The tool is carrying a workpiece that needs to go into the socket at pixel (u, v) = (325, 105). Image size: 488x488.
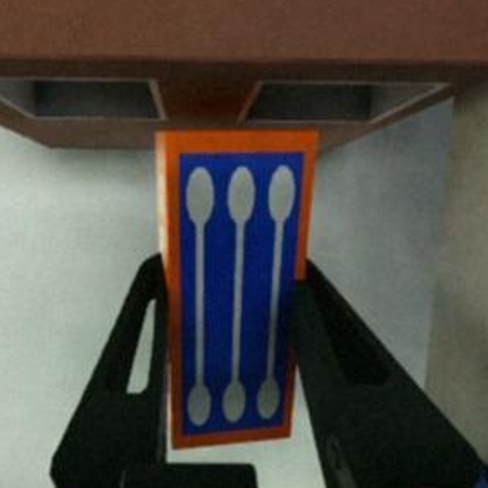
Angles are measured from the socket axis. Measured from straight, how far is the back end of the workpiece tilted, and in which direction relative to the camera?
10°, away from the camera

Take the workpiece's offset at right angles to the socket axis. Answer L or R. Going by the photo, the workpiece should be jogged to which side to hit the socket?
R

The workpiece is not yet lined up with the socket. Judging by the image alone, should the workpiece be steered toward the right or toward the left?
Toward the right

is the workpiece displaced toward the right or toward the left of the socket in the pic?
toward the left
